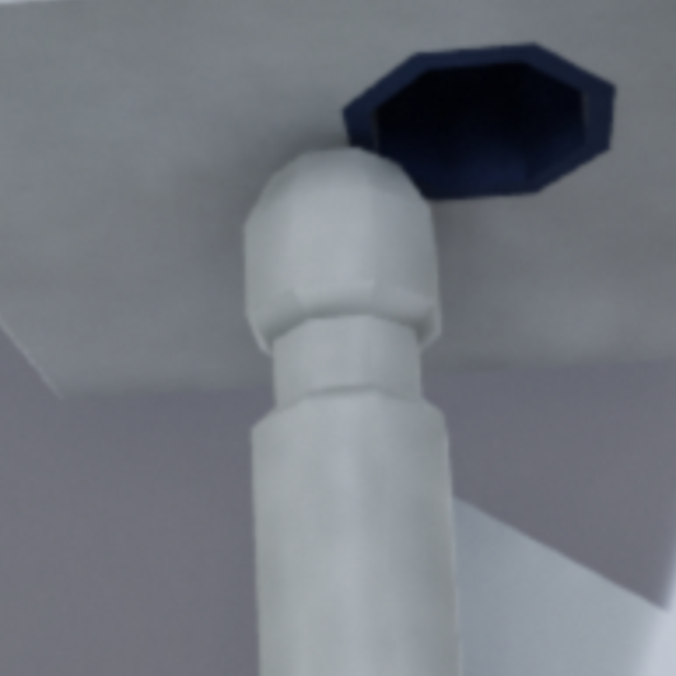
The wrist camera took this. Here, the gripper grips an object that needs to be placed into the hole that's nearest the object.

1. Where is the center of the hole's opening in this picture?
[479, 129]

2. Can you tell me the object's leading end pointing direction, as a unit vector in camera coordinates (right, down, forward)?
[-0.05, -0.98, 0.19]

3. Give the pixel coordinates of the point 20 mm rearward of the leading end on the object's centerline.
[353, 469]

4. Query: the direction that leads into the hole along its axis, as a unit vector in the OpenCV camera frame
[-0.03, -0.98, 0.20]

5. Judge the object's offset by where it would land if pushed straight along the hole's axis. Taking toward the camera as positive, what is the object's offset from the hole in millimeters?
-2.4 mm

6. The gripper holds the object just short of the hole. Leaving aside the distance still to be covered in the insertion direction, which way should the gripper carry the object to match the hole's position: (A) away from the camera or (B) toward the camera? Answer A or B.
B

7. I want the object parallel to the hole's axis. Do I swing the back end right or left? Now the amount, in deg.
1.1° left

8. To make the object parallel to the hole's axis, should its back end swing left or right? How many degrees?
1.1° left

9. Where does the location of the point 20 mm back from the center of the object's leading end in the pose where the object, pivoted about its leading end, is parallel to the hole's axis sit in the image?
[346, 468]

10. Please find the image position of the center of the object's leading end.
[338, 179]

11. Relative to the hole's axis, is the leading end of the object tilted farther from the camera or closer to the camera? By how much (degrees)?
1.0° closer

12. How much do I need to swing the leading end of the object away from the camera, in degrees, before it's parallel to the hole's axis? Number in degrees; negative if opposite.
1.0

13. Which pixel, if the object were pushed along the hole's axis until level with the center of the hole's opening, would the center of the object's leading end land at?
[338, 156]
